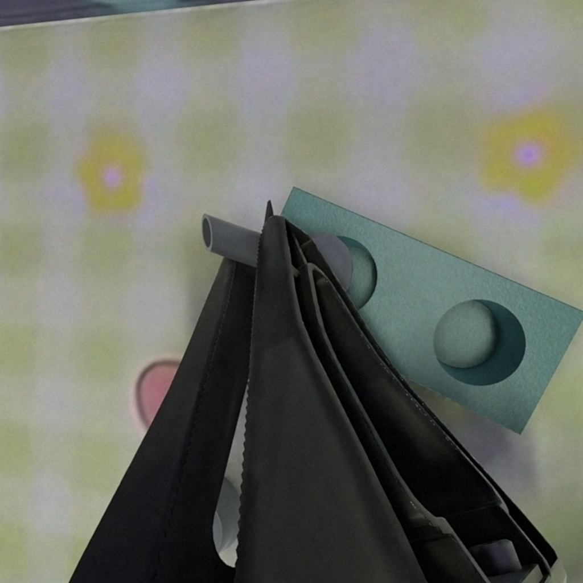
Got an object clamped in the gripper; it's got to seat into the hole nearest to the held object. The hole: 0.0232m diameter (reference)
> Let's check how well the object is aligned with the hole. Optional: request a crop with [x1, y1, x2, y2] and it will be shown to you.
[140, 170, 400, 430]
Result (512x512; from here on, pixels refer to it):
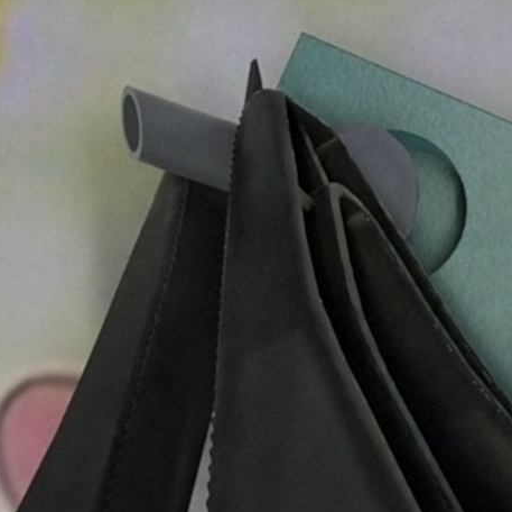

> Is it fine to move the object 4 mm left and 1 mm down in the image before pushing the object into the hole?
Not yet. That move goes the wrong way. Swing the object's rear end 16.0° right and 5.7° down in the image, pivoting on its leading end. Move the object 4 mm right and 1 mm down in the image. Then guide it straight in.

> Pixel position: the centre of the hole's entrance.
(386, 208)

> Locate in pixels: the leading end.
(349, 197)

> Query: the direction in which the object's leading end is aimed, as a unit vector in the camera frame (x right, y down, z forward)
[0.49, 0.10, 0.87]

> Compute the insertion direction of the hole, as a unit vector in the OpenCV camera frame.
[0.23, 0.00, 0.97]

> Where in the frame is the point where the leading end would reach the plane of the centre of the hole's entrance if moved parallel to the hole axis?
(360, 200)

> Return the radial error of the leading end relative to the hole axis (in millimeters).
4 mm
